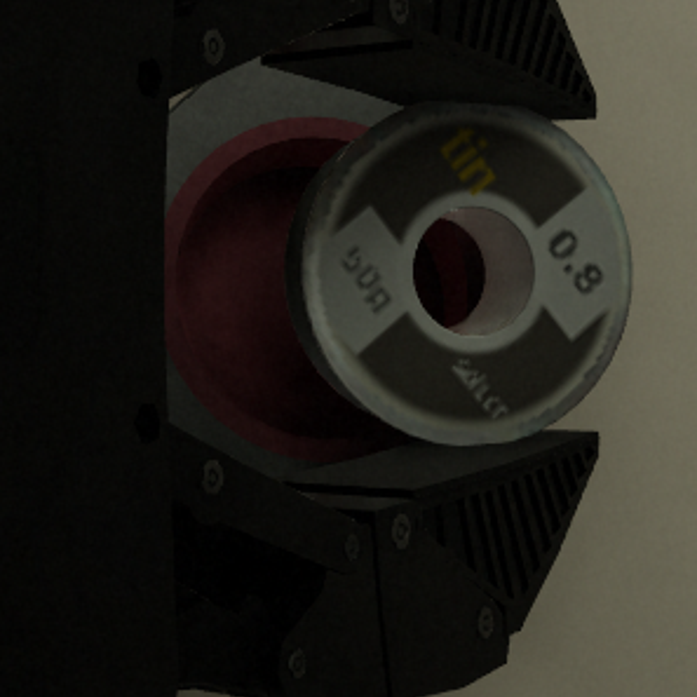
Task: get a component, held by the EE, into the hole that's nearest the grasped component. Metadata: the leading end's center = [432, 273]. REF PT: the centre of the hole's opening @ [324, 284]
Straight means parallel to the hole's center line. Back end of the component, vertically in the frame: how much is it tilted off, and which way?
14°, down
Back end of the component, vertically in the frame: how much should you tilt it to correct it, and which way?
14°, up
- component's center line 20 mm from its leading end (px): [459, 274]
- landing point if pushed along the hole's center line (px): [419, 286]
